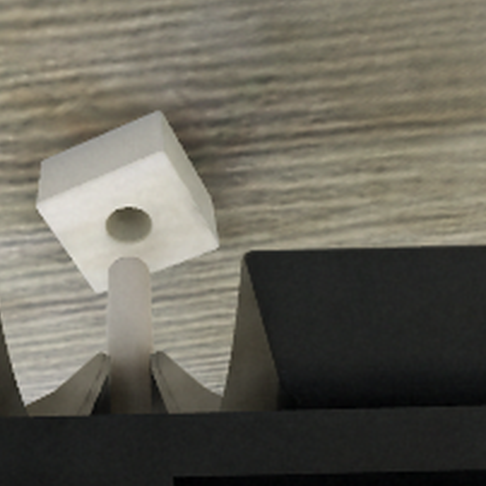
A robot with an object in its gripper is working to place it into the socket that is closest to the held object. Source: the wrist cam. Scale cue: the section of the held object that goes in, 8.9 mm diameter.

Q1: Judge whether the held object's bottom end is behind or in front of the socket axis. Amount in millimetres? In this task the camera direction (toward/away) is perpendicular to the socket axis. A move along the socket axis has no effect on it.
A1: 8 mm behind
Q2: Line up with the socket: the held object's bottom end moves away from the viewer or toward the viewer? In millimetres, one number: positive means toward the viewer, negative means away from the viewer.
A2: 8
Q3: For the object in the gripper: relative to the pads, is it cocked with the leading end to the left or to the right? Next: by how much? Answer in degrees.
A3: 0.4° right
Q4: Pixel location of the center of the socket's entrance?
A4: (128, 226)
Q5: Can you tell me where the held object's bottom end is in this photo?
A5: (128, 271)
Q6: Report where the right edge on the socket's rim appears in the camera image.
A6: (152, 226)
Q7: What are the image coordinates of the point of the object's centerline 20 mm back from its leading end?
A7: (129, 353)
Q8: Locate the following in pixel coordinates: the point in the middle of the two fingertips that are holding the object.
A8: (128, 373)
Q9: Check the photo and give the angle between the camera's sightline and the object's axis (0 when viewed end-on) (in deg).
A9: 45.9
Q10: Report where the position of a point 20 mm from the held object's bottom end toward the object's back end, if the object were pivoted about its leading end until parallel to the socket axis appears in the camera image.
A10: (131, 353)
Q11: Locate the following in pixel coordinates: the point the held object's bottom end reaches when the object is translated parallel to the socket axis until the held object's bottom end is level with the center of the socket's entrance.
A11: (128, 254)
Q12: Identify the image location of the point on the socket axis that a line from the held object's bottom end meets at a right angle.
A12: (129, 243)
